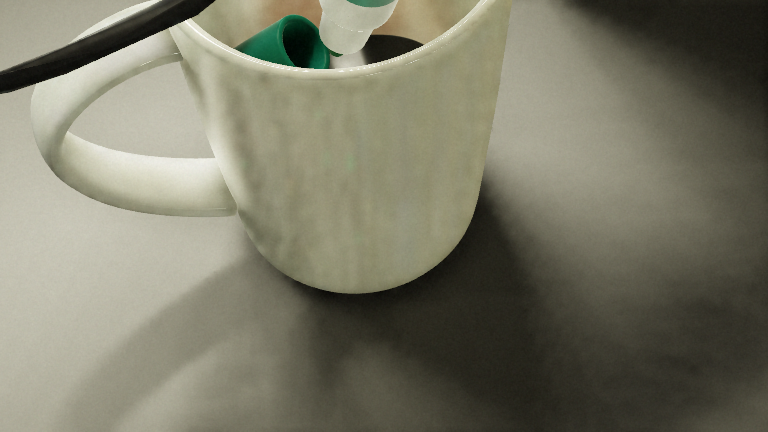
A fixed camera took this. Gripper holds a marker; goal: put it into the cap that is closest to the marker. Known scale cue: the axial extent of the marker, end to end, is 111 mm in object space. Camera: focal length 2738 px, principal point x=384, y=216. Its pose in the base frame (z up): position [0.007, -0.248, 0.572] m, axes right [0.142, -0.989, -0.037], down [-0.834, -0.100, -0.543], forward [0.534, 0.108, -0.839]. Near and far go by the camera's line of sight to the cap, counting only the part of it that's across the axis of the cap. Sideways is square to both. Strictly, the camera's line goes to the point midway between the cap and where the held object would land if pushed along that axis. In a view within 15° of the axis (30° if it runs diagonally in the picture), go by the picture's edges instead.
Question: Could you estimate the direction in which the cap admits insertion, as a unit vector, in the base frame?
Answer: [-0.06, 0.68, -0.73]
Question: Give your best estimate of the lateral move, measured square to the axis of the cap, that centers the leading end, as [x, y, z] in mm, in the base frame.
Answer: [-0.7, 4.6, 4.3]
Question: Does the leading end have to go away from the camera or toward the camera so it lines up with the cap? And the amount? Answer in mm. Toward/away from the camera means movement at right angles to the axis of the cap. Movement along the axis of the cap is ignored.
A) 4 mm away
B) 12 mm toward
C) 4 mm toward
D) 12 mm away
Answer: C
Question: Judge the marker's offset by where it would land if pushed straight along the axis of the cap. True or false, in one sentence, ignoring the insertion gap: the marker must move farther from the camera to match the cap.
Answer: False, it must not move farther from the camera.
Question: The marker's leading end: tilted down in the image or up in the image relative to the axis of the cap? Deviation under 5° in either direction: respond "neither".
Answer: Down
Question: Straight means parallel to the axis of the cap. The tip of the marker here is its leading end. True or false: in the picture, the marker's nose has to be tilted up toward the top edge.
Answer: True
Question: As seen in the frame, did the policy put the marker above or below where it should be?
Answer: Below
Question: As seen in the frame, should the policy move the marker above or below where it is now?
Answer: Above
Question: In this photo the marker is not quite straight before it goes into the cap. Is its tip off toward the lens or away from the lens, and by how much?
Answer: Away from the lens, 20°
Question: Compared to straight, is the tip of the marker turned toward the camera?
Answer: No
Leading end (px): x=336, y=51
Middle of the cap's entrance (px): x=304, y=47
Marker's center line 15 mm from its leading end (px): x=349, y=15
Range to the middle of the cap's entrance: 62.7 cm
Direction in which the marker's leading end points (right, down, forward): [-0.22, 0.49, 0.84]
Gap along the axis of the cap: 3 mm
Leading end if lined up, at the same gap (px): x=314, y=40
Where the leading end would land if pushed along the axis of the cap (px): x=326, y=57
